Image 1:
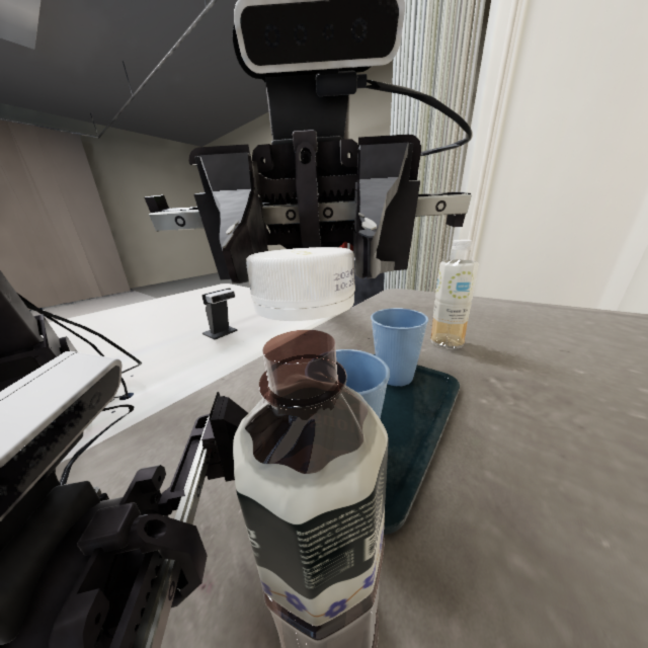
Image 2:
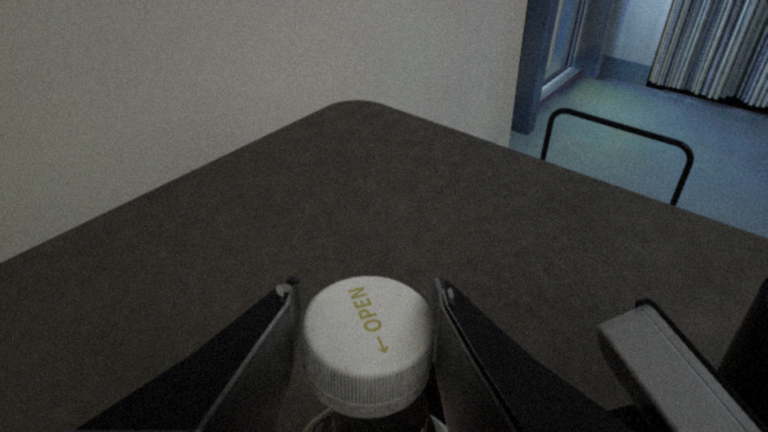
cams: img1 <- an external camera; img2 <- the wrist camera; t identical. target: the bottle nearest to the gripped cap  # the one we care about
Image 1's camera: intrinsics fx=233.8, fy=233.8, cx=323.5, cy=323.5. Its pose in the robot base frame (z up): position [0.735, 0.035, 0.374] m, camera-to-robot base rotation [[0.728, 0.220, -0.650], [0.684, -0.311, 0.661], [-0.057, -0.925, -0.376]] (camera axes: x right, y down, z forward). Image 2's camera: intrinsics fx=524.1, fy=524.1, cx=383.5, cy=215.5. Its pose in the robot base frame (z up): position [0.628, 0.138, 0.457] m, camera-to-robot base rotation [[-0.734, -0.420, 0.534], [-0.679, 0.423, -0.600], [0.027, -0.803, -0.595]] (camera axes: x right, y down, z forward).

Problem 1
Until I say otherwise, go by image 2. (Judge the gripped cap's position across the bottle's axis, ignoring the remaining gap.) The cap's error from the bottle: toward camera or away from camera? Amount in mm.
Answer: Away from camera, 2 mm.
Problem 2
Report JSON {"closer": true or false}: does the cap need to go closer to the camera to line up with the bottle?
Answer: {"closer": true}
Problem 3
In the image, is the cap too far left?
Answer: Yes
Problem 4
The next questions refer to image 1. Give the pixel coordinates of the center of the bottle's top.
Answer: (299, 343)
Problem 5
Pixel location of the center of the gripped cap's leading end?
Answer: (304, 303)
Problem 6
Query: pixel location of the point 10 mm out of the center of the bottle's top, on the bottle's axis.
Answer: (296, 315)
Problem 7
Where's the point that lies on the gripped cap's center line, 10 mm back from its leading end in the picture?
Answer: (301, 270)
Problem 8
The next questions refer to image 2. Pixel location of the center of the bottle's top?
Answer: (380, 406)
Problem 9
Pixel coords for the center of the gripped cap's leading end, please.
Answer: (367, 362)
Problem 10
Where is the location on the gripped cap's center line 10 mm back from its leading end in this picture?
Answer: (367, 334)
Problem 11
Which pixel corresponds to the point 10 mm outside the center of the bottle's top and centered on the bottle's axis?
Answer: (381, 382)
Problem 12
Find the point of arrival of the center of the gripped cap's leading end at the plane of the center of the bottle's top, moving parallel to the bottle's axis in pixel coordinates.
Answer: (367, 398)
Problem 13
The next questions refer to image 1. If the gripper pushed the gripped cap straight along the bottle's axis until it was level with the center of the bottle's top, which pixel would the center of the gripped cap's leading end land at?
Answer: (308, 346)
